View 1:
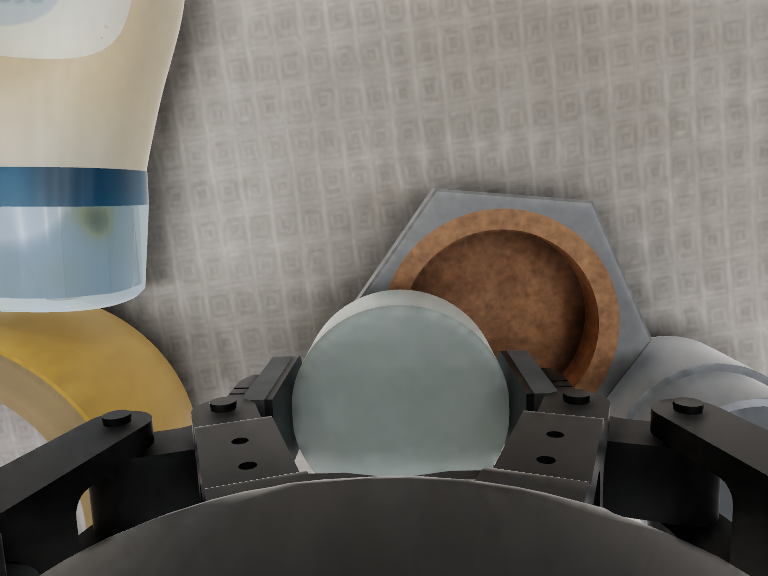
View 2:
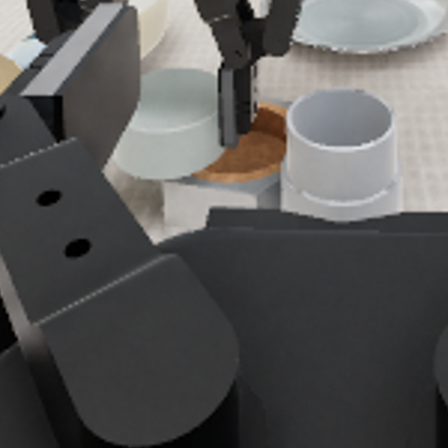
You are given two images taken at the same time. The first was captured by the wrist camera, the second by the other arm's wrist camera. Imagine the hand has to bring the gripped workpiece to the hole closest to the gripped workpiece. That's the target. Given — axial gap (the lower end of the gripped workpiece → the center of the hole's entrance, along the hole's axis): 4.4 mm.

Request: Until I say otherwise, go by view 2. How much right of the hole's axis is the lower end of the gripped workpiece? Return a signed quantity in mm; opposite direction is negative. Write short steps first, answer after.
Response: Leading end at (172, 141), hole at (238, 137)
Gap along the axis ≈ 4.4 mm
Pushed straight in, it lands at (172, 151)
Its miss has a component of 66.3 px left
Scale that way ≈ 2.2 px/mm
Offset = 66.3 / 2.2 = 30.1 mm
So: -30.1
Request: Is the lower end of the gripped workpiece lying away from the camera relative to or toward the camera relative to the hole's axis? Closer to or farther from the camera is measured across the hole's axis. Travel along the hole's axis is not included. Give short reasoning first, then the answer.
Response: View 2: leading end at (172, 141), hole at (238, 137)
View 1: leading end at (400, 384), hole at (499, 327)
Let g be the gap along the axis, d the offset away from view 2's camera, and s the offset to the right in view 2
s ≈ -30.1 mm
In view 2 it looks 0.2 mm out along the axis: 0.85 g + 0.53 d + 0.03 s = 0.2
In view 1 it looks -2.3 mm out along the axis: 0.26 g - 0.93 d + 0.27 s = -2.3
Solving: g = 4.4 mm, d = -5.0 mm
So: Toward
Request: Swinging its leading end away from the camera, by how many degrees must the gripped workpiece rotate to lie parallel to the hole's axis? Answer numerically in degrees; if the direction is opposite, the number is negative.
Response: -1
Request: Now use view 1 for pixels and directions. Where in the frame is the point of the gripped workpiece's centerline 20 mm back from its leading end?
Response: (400, 410)
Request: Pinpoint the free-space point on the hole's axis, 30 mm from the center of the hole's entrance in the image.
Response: (520, 356)
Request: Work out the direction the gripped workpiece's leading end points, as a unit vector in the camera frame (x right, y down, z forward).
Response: [0.03, -0.17, 0.99]
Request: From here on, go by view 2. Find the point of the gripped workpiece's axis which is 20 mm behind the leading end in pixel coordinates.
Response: (170, 100)
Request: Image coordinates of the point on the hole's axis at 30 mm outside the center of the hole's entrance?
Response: (236, 76)
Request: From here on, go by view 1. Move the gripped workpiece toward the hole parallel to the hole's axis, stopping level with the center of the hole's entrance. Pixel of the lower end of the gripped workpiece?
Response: (400, 379)
